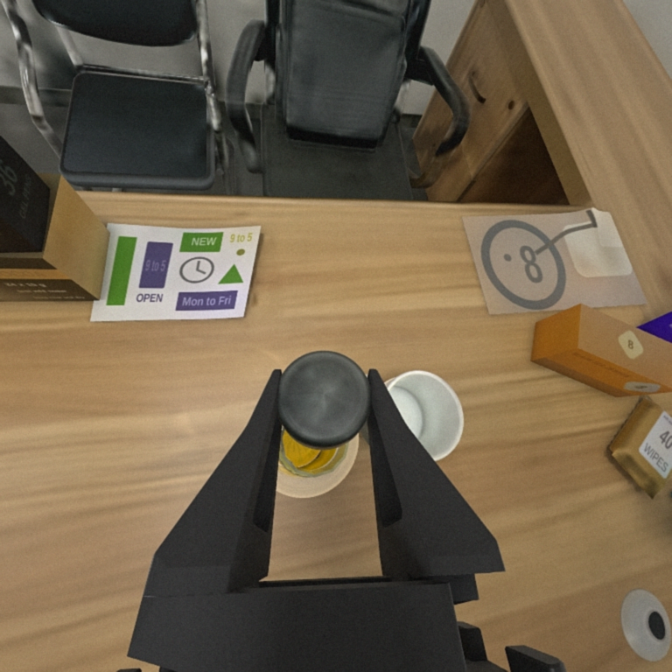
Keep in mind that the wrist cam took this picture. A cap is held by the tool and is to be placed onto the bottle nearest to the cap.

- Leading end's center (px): (323, 402)
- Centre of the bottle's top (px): (315, 438)
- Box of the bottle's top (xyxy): [280, 403, 349, 477]
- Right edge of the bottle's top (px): (349, 438)
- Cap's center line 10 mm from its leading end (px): (323, 398)
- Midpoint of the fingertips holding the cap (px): (325, 374)
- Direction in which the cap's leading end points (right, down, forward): [-0.05, 0.41, 0.91]
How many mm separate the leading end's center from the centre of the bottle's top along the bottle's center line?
Unclear when looking along the axis: roughly 6 to 23 mm. A look from the side would settle it.
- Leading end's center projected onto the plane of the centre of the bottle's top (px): (318, 405)
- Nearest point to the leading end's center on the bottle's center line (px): (319, 439)
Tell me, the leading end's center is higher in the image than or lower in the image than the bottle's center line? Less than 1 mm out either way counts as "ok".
Higher
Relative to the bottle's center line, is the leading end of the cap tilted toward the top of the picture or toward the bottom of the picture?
Down
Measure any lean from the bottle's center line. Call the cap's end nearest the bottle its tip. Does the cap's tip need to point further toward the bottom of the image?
No
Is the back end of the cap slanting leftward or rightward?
It slants leftward.
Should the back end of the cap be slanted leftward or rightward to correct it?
It should be slanted rightward.
